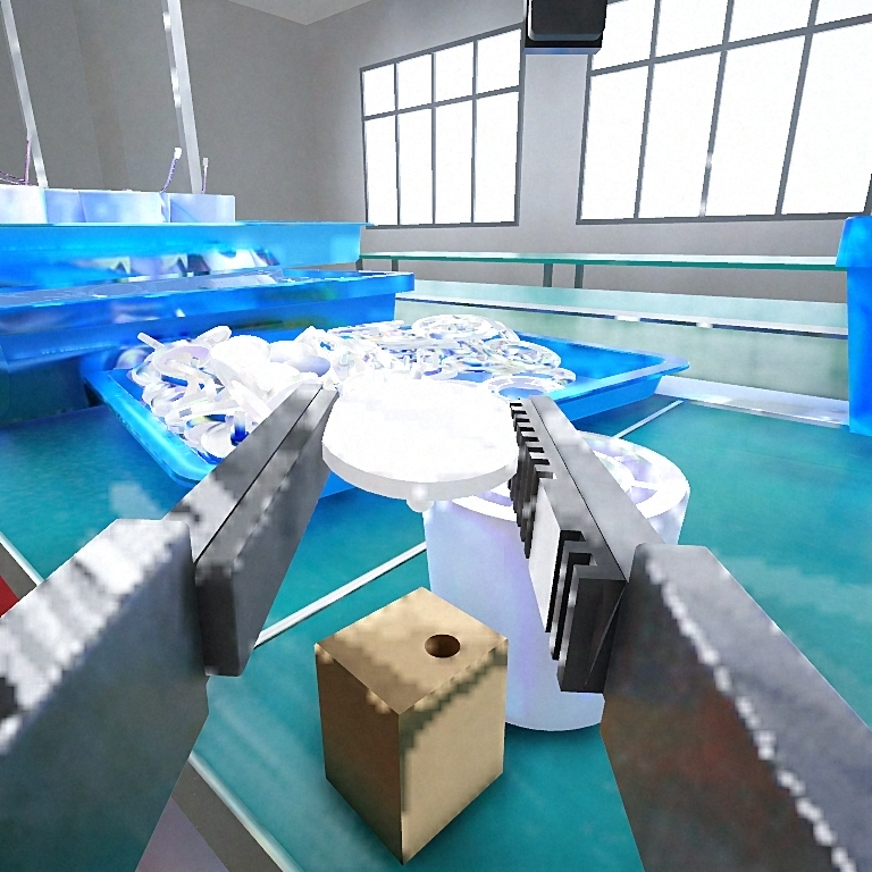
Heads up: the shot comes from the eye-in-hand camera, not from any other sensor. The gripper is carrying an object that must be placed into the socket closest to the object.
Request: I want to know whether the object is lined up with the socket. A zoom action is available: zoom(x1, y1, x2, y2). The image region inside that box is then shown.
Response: zoom(190, 320, 550, 680)
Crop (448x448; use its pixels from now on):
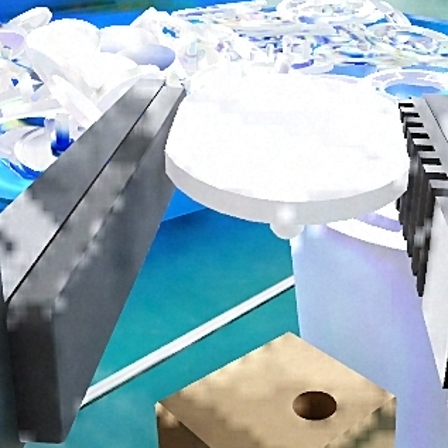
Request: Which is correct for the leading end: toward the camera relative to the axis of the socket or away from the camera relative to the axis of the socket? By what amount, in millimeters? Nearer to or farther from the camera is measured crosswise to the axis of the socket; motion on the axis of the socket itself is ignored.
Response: away, 1.7 mm
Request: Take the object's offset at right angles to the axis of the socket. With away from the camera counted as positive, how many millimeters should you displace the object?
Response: -1.7 mm
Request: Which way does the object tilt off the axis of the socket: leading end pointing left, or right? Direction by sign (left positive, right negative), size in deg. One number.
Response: +3
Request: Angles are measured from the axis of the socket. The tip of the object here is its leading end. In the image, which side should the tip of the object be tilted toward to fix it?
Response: Right
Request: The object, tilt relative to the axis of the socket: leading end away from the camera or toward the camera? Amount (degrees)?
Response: away, 11°
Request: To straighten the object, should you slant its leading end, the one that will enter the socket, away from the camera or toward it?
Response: toward
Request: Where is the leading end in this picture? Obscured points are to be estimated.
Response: [287, 232]
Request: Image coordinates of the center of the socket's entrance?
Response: [314, 405]
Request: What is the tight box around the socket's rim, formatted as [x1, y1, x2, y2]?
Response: [292, 390, 336, 420]
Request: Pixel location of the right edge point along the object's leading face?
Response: [303, 232]
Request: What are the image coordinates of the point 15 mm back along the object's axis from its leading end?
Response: [291, 136]
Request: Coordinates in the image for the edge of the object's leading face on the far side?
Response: [287, 222]
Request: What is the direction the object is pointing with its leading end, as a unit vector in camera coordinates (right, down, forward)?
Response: [-0.05, 0.87, 0.49]
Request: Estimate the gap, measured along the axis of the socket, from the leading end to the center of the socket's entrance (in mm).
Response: 27.2 mm
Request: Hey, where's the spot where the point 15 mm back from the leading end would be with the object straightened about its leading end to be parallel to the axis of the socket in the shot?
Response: [285, 127]
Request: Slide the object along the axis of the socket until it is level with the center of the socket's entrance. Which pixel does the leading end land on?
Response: [289, 397]
